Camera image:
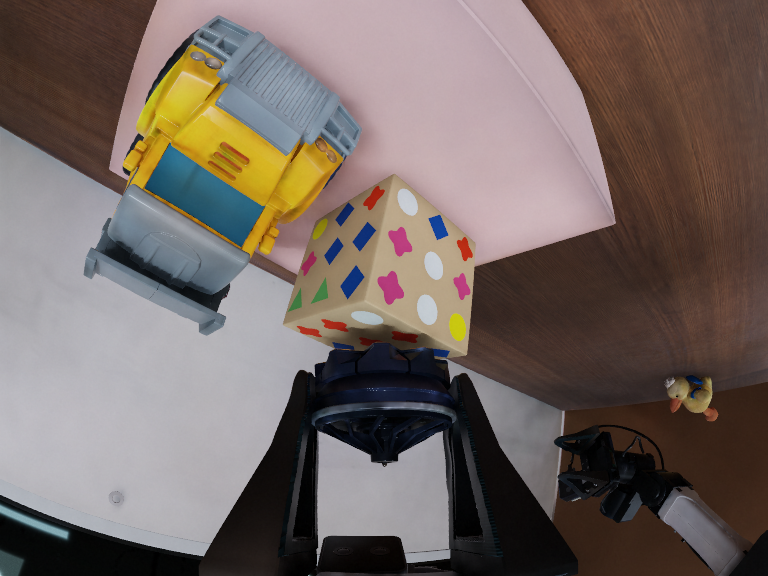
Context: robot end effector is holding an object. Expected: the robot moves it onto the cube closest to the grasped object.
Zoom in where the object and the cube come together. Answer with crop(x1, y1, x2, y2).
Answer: crop(160, 136, 600, 576)
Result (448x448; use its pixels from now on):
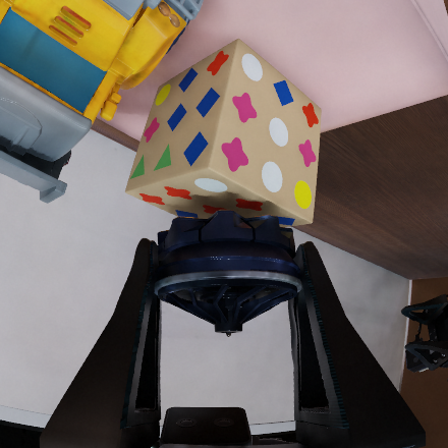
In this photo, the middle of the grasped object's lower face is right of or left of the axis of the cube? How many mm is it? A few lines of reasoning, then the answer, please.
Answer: Leading end at (225, 232), cube at (215, 210)
Gap along the axis ≈ 10.0 mm
Pushed straight on, it lands at (229, 207)
Its miss has a component of 13.7 px right
Scale that way ≈ 2.59 px/mm
Offset = 13.7 / 2.59 = 5.3 mm
=> 5.3 mm right
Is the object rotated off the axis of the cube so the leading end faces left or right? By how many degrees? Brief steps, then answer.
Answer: Leading end at (225, 232)
30 mm back along its center line: (226, 313)
If it were straight, that would be at (209, 312)
The difference has a component of 16.7 px right
At about 2.89 px/mm, that's 16.7 / 2.89 = 5.8 mm
Its back end leans asin(5.8 / 30) = 11° that way, so its leading end points left
=> 11° left
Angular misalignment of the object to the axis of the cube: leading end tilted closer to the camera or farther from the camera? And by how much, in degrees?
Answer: 6° farther
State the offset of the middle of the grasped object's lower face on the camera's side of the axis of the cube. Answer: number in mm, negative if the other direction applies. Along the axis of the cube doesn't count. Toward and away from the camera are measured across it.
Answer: 7.9
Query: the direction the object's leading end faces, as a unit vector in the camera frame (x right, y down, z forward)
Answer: [-0.02, -0.85, 0.52]
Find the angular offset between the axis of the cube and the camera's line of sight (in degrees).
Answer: 73
